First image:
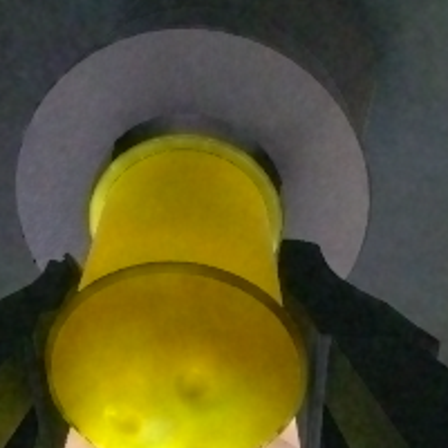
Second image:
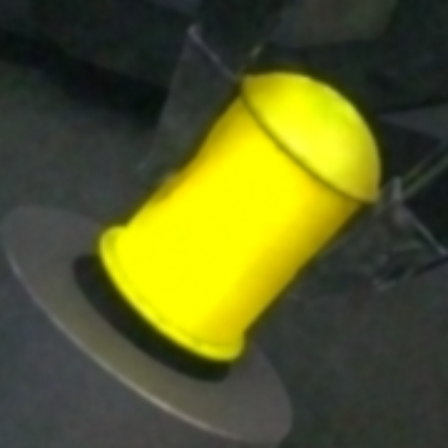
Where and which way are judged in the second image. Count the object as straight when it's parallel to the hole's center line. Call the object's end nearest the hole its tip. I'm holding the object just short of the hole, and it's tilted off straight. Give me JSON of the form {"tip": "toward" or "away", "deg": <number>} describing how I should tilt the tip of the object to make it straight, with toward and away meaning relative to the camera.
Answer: {"tip": "toward", "deg": 4}
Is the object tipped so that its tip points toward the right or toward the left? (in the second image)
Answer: Its tip points toward the left.
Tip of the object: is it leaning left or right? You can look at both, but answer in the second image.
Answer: Left.
